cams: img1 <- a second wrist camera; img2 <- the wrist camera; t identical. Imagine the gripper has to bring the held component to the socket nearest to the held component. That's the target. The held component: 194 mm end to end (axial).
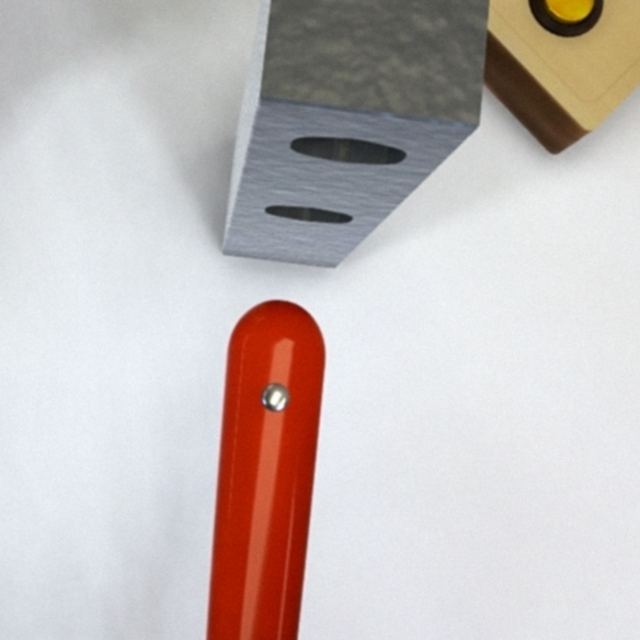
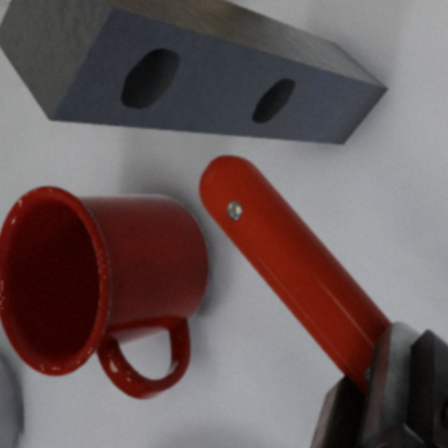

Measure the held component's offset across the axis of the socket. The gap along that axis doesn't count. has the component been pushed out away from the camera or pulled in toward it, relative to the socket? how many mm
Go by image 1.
pushed out away from the camera, 8.9 mm

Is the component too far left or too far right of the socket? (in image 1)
left

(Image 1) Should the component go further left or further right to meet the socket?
right

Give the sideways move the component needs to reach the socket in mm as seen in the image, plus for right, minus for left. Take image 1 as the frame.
+9.1 mm
